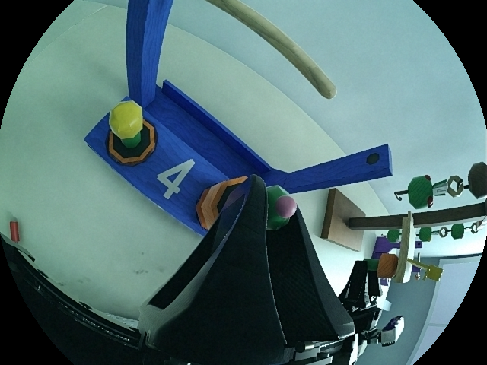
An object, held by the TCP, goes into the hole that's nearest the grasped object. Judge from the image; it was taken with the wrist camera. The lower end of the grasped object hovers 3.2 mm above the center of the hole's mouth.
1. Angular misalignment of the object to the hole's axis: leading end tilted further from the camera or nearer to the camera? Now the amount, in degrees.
0°
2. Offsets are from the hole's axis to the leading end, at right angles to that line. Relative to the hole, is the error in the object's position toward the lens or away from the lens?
Toward the lens
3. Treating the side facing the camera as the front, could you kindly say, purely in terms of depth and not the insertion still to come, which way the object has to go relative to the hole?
Toward the back
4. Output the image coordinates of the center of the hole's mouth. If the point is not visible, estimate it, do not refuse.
(222, 210)
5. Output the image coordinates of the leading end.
(220, 209)
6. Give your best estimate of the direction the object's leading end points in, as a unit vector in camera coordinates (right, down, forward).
[-0.47, 0.16, 0.87]
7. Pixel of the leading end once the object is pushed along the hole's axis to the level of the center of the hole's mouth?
(218, 209)
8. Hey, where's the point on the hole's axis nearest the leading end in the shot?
(223, 210)
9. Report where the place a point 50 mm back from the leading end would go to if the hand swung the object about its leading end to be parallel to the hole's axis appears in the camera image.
(250, 208)
